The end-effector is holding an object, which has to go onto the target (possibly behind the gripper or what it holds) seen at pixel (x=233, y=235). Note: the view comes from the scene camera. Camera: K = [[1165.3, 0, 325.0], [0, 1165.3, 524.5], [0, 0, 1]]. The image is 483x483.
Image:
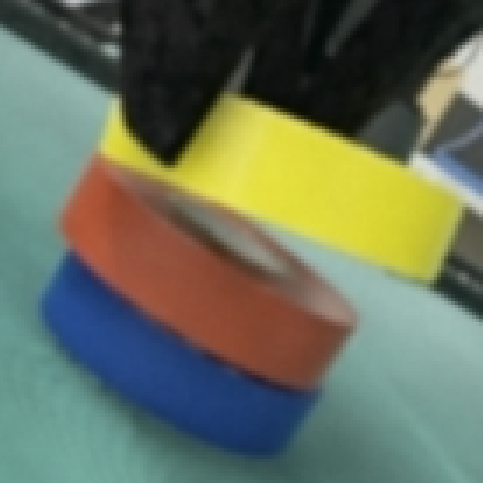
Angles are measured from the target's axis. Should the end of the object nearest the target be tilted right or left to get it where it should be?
left

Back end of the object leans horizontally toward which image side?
Left

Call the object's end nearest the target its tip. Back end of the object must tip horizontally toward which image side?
Right

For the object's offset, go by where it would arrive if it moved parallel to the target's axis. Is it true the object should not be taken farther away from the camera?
No

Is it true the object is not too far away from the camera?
Yes

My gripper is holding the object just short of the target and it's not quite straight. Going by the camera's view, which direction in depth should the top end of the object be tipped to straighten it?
Toward the camera

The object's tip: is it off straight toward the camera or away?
Toward, by 7°.

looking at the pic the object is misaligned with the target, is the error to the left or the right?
to the right
